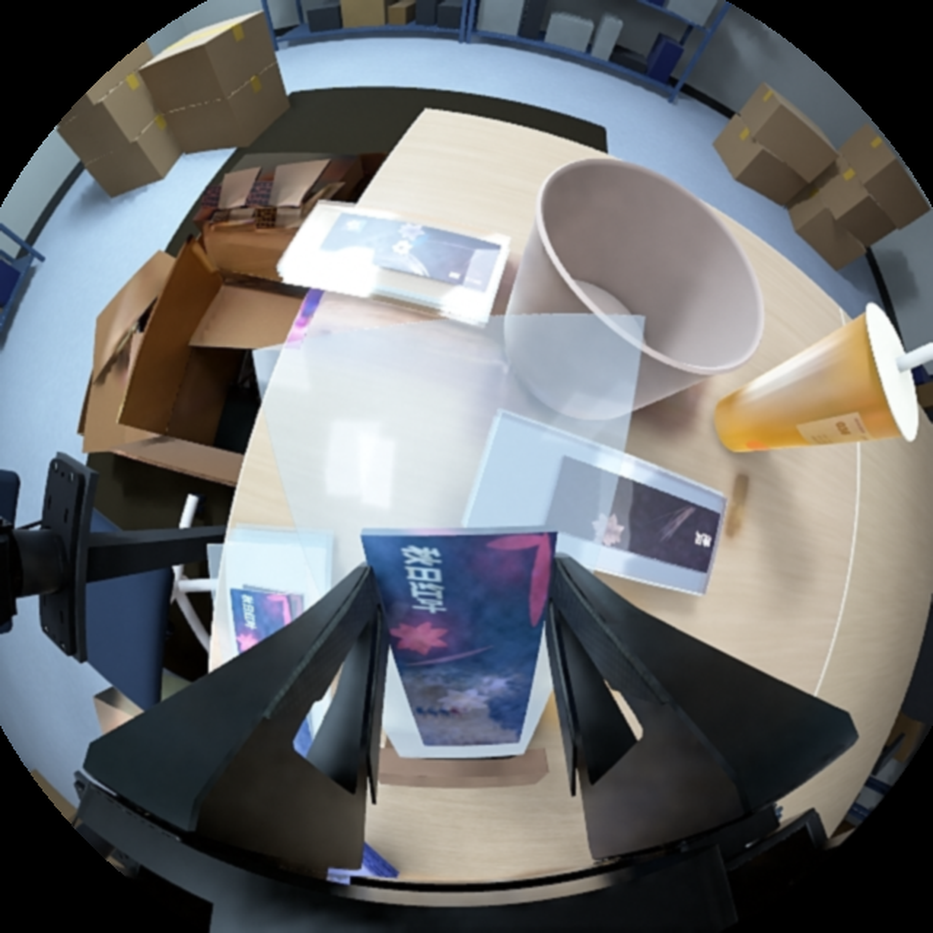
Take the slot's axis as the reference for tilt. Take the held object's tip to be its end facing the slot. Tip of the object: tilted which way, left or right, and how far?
6° to the right

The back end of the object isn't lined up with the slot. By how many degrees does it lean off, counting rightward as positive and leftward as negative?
-6°

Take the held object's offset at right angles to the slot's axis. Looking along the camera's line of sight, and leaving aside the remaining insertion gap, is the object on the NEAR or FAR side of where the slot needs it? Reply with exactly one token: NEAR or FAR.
NEAR

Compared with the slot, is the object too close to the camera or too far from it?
Too close

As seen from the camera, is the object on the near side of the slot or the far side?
near

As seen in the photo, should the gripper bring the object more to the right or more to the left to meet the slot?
It should bring it more to the left.

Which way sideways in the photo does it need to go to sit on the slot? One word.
left

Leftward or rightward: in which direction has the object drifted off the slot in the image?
Rightward
